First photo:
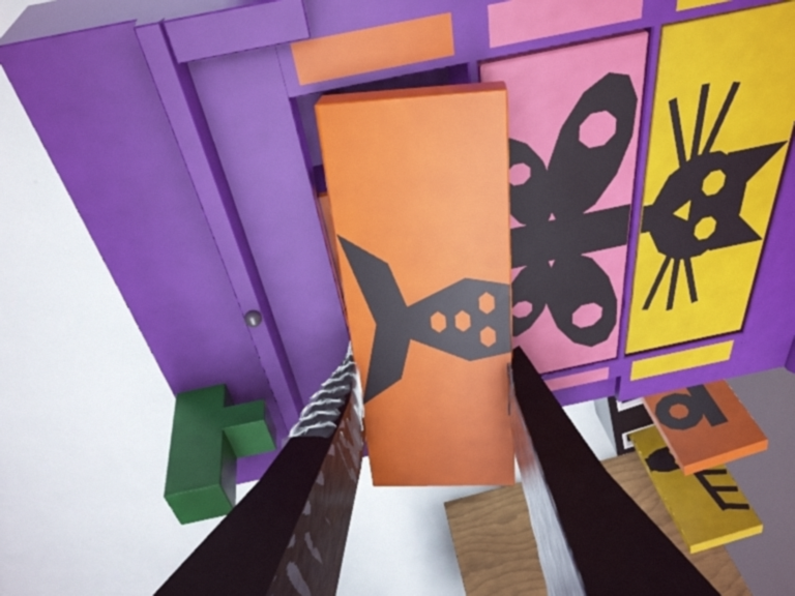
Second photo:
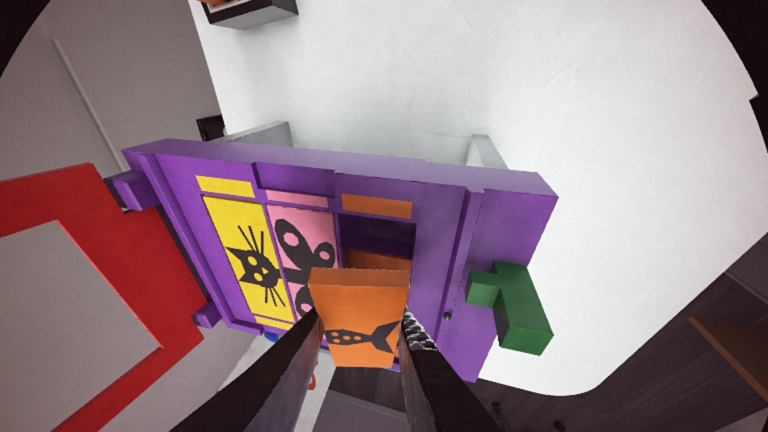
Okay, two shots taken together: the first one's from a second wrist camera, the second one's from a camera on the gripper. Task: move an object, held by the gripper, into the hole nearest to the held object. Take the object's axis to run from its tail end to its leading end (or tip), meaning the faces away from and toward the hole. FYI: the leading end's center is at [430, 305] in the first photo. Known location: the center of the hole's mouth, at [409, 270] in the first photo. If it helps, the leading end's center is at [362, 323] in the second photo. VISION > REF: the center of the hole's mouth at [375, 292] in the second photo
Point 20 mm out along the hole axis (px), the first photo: [425, 325]
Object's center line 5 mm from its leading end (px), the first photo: [429, 317]
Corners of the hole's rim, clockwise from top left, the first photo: [287, 97], [469, 61], [492, 387], [367, 413]
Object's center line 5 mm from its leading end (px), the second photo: [362, 333]
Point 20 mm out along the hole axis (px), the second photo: [364, 325]
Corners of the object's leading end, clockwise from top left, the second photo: [311, 266], [408, 269], [391, 354], [336, 353]
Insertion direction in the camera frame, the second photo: [0.22, -0.51, 0.83]
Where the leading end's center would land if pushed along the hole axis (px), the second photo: [372, 295]
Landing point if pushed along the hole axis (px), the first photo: [416, 259]
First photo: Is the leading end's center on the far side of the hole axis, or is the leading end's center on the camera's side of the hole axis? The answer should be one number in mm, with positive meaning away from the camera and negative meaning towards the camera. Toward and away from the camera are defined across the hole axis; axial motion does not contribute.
-2.6
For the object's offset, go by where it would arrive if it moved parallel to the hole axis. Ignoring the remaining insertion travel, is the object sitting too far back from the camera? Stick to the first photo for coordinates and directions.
No.
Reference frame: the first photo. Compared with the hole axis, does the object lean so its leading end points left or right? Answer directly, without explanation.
Right
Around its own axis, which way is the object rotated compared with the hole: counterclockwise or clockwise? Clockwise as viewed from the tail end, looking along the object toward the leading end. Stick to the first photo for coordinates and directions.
Clockwise
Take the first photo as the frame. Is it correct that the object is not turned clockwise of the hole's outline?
No
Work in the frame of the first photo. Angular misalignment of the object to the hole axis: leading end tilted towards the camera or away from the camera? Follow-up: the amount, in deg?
Away, 13.2°
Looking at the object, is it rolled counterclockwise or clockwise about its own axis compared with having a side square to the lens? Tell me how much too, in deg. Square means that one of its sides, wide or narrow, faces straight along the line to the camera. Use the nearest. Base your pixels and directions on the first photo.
Counterclockwise, 8.5°
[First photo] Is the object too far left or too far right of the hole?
right
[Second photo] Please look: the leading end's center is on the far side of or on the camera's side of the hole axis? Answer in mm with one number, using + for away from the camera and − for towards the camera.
3.1
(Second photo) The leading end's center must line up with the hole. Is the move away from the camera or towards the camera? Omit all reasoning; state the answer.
Towards
